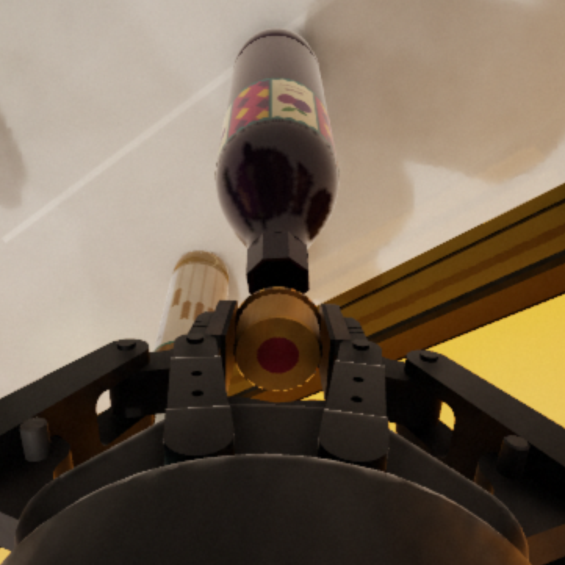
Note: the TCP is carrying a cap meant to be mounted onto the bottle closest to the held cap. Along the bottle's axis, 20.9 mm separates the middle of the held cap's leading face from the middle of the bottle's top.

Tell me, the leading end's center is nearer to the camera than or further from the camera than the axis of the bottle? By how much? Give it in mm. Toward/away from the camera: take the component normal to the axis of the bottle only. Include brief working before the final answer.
Leading end at [277, 328], bottle at [278, 282]
Gap along the axis ≈ 20.9 mm
Pushed straight on, it lands at [277, 290]
Its miss has a component of 7.3 px further from the camera
Scale that way ≈ 1.88 px/mm
Offset = 7.3 / 1.88 = 3.9 mm
=> Further, 3.9 mm
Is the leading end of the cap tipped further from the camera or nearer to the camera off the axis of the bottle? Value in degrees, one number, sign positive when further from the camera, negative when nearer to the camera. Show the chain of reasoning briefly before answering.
If it were straight, the cap would be seen about 47° from end-on
It's seen about 27° from end-on
Its tail end leans 47 - 27 = 20° nearer to the camera, so its leading end points further from the camera
=> +20
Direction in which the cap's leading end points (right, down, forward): [0.00, -0.45, 0.89]
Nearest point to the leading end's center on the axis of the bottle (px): [278, 320]
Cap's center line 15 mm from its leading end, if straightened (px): [277, 359]
